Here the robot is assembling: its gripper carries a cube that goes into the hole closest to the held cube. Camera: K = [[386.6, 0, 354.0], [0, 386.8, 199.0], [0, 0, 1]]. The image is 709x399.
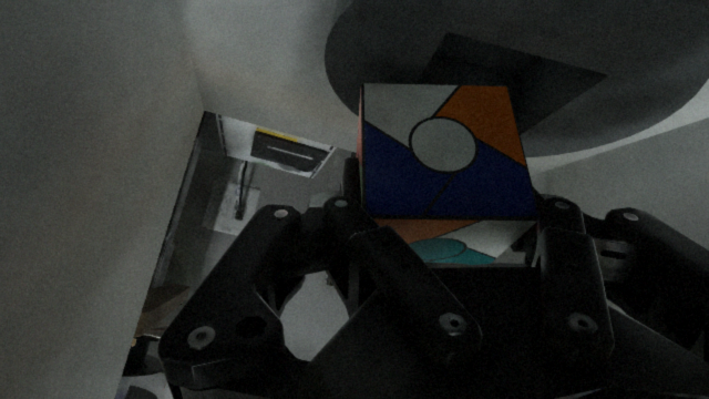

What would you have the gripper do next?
Tilt the cube's rear end 13.0 deg left and 11.9 deg to the far side, pivoting on its leading end. Roll it 7.5 deg clockwise, as seen from its rear end. Shift the cube 25.7 mm right and 13.4 mm to the near side. Then push it straight in.

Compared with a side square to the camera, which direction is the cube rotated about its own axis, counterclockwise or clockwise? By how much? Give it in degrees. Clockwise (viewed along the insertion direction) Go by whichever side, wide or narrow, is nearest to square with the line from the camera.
14.2 deg clockwise

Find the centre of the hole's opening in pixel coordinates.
(488, 95)

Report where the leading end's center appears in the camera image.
(421, 129)

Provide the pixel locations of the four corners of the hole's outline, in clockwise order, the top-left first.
(446, 31), (609, 75), (516, 137), (400, 109)

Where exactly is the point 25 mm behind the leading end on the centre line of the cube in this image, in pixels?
(426, 177)

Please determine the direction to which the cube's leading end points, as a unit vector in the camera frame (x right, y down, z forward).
[0.00, -0.89, 0.46]

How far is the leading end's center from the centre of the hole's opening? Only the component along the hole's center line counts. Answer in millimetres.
11.8 mm

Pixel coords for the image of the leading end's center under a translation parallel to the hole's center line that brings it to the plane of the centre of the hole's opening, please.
(425, 105)

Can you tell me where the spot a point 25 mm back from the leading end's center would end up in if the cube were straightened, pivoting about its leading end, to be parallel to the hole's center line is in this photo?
(412, 181)

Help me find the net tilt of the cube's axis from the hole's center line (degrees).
17.5
